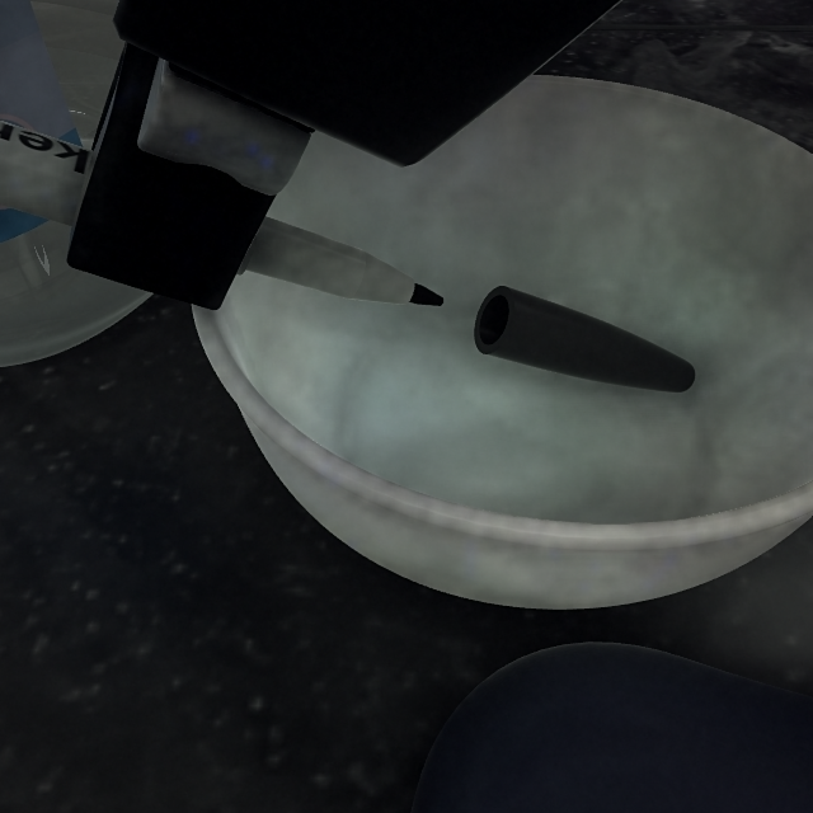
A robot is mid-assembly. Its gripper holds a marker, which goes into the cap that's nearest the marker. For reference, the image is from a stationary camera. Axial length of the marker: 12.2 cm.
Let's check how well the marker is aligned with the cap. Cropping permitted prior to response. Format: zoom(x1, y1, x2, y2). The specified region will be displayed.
zoom(290, 170, 550, 430)
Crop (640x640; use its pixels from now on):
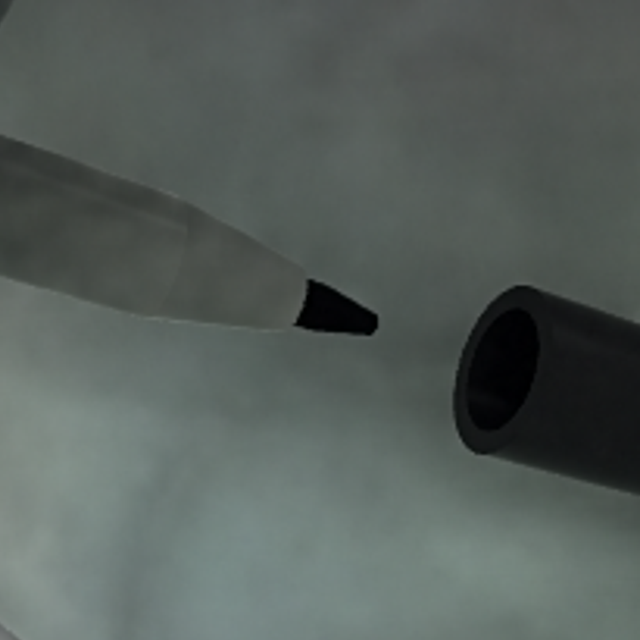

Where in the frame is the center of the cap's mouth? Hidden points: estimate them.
(501, 369)

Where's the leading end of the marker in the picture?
(378, 326)

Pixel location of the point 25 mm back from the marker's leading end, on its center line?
(48, 222)

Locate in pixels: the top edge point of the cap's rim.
(521, 308)

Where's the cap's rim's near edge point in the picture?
(533, 379)

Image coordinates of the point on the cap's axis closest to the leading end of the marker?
(363, 327)

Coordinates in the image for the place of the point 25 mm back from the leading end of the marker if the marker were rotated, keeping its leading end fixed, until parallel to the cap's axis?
(48, 225)

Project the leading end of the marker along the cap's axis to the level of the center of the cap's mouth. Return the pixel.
(518, 369)

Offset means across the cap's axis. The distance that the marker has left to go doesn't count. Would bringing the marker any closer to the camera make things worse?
Yes

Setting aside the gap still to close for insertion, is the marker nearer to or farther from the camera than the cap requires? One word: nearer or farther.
nearer
